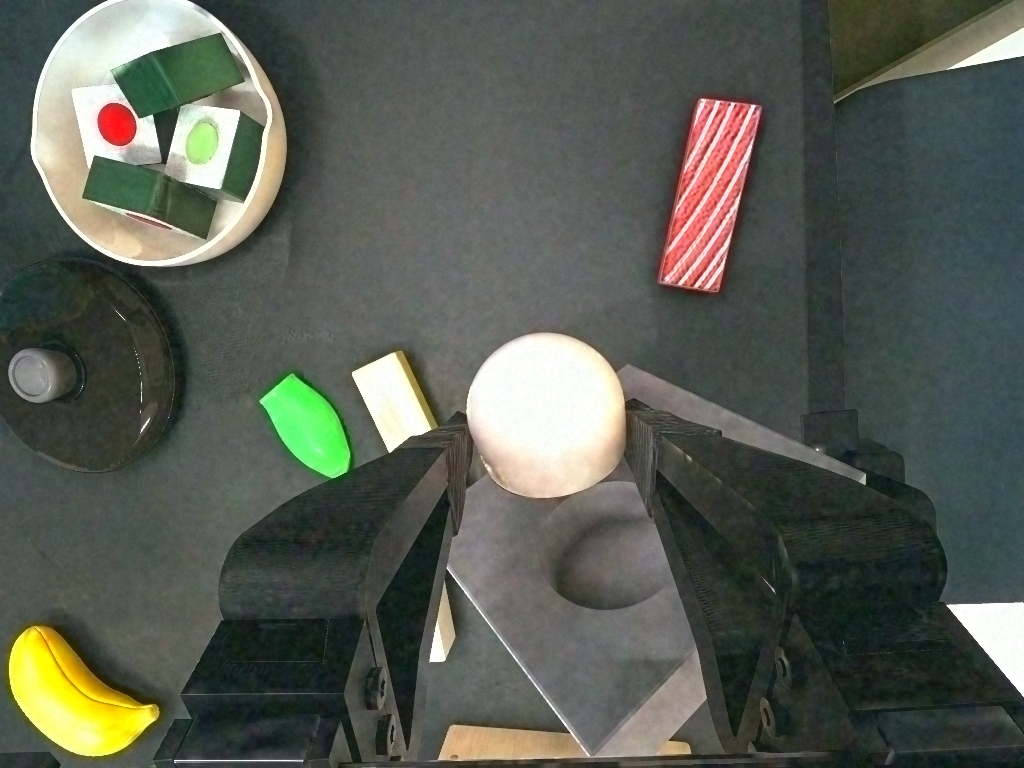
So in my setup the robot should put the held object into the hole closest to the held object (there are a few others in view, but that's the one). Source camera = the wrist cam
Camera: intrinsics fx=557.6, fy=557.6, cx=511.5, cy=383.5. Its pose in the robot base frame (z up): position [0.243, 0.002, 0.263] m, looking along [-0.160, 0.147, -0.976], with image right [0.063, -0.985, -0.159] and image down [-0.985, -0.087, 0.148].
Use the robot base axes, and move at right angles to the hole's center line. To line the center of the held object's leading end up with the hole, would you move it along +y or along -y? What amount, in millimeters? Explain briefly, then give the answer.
Move right ≈ 4.4 mm, along [0.43, -0.89, -0.16]
Move farther from the camera ≈ -10.1 mm, along [0.40, 0.35, -0.85]
y: 4.4 × -0.89 + -10.1 × 0.35 = -7.5 mm
=> 7.5 mm -y
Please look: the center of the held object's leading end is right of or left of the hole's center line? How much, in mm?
4.4 mm left
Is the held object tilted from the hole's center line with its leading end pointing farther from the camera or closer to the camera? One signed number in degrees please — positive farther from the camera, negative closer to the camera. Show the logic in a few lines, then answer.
If it were straight, the held object would be seen about 47° from end-on
It's seen about 49° from end-on
Its back end leans 49 - 47 = 2° farther from the camera, so its leading end points closer to the camera
=> -2
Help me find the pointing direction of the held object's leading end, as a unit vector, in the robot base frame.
[-0.87, -0.20, -0.45]
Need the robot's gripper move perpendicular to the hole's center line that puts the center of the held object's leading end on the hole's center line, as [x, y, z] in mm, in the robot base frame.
[-2.2, -7.4, 7.9]
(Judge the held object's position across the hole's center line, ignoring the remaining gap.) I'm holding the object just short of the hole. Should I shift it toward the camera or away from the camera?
I should shift it toward the camera.
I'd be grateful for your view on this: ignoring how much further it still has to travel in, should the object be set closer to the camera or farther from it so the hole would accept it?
closer
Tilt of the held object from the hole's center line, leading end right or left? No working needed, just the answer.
Left
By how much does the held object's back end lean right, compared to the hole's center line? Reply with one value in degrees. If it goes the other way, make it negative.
7
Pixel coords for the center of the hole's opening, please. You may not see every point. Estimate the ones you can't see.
[608, 539]
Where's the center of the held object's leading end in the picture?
[554, 448]
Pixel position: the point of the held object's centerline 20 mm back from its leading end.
[540, 386]
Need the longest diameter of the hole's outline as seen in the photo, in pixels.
149
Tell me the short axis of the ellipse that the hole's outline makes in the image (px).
126
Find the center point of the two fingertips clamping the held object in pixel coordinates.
[547, 419]
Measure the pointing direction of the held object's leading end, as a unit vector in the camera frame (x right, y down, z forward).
[0.22, 0.81, 0.54]
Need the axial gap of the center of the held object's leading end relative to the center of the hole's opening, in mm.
29.4
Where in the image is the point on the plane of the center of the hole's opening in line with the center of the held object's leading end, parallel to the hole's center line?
[583, 517]
